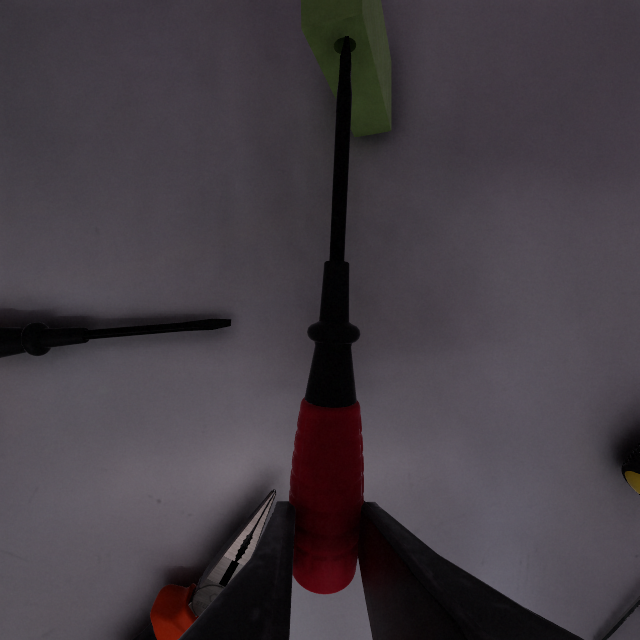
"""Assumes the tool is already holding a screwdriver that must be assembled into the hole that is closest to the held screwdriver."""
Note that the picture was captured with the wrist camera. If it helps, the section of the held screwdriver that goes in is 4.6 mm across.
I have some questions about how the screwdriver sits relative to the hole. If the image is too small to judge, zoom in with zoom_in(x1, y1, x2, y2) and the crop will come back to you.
zoom_in(280, 0, 450, 170)
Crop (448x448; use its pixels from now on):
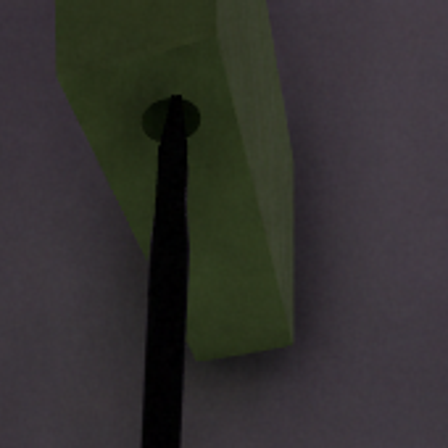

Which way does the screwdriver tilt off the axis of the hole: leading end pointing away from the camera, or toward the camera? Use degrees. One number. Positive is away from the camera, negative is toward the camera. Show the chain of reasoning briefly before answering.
If it were straight, the screwdriver would be seen about 54° from end-on
It's seen about 52° from end-on
Its tail end leans 54 - 52 = 2° toward the camera, so its leading end points away from the camera
Answer: 2

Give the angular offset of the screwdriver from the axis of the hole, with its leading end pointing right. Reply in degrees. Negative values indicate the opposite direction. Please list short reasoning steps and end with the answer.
Leading end at [176, 98]
30 mm back along its center line: [164, 373]
If it were straight, that would be at [178, 377]
The difference has a component of 14.9 px left
At about 8.79 px/mm, that's 14.9 / 8.79 = 1.7 mm
Its tail end leans asin(1.7 / 30) = 3° that way, so its leading end points right
Answer: 3

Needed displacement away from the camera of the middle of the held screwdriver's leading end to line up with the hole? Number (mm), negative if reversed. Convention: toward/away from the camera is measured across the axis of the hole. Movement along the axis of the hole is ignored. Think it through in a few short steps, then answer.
Leading end at [176, 98], hole at [170, 121]
Gap along the axis ≈ 2.5 mm
Pushed straight in, it lands at [176, 74]
Its miss has a component of 45.8 px toward the camera
Scale that way ≈ 6.72 px/mm
Offset = 45.8 / 6.72 = 6.8 mm
Answer: 6.8

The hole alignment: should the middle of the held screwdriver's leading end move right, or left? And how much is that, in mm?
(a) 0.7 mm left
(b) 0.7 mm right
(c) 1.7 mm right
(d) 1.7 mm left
a

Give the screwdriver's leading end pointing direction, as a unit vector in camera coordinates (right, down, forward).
[0.04, -1.00, -0.05]

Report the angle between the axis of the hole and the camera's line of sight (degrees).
55 degrees

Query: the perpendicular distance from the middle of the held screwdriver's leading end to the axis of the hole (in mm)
6.9 mm
